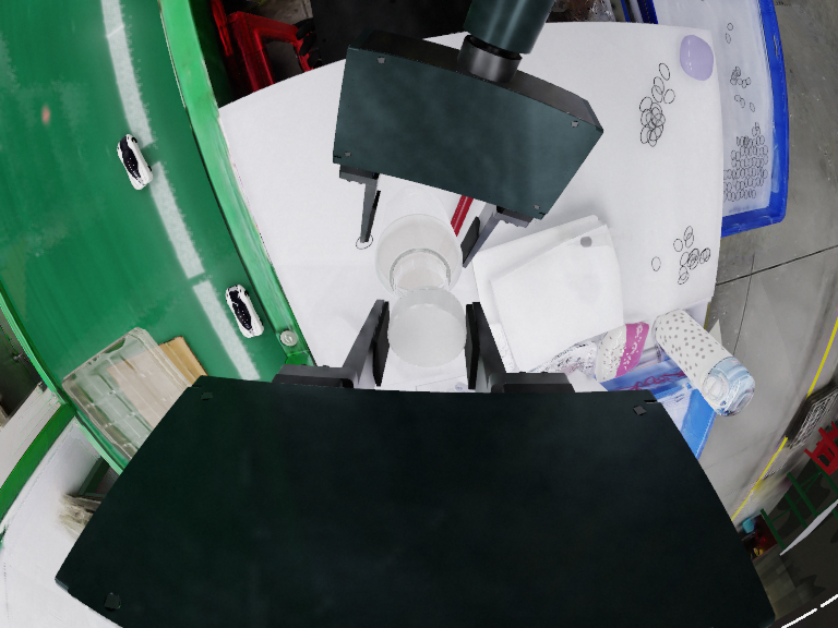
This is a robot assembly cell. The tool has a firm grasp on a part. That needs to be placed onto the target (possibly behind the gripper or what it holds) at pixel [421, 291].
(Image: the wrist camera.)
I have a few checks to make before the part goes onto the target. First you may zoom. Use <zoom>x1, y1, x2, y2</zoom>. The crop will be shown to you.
<zoom>350, 220, 500, 370</zoom>
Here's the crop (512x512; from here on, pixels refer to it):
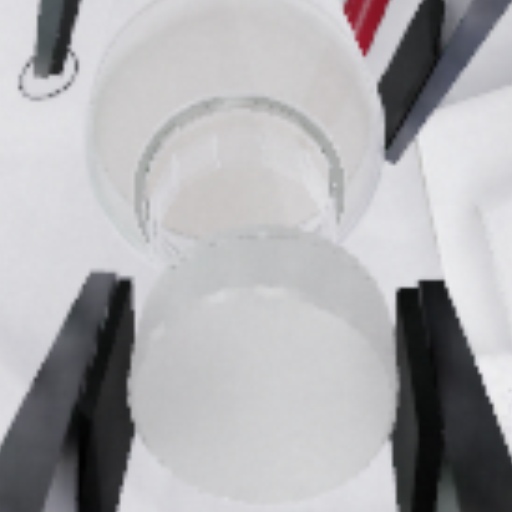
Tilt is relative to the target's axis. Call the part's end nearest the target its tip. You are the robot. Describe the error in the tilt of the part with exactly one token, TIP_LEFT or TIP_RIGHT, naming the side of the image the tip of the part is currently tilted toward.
TIP_RIGHT
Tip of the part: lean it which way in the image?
Left
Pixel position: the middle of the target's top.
[243, 245]
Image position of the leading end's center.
[266, 334]
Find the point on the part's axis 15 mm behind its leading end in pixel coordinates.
[263, 391]
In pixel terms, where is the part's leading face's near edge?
[254, 223]
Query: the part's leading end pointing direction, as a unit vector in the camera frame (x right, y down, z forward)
[0.05, -0.54, 0.84]
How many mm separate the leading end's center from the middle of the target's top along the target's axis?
31 mm
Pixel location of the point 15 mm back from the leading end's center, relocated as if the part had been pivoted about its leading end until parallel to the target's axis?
[272, 386]
